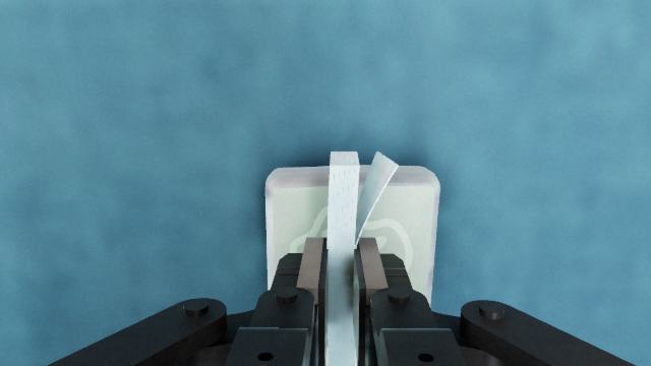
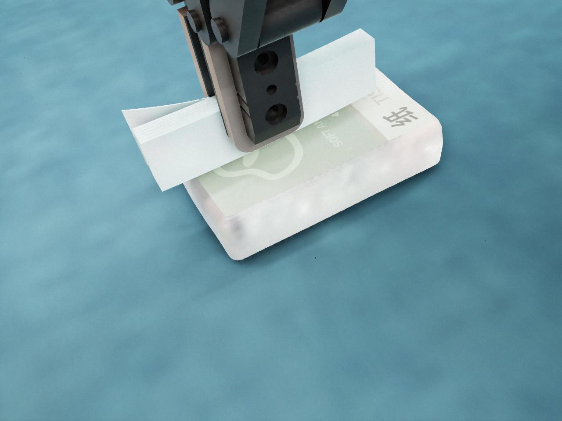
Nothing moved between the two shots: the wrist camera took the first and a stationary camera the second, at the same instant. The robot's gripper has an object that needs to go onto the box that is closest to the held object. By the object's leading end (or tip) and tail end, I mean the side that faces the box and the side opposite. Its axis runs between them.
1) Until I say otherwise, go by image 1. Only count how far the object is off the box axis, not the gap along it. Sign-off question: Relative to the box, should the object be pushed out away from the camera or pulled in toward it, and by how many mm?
Out away from the camera, 11.1 mm
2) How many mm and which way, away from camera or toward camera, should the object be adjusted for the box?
11.1 mm away from the camera.
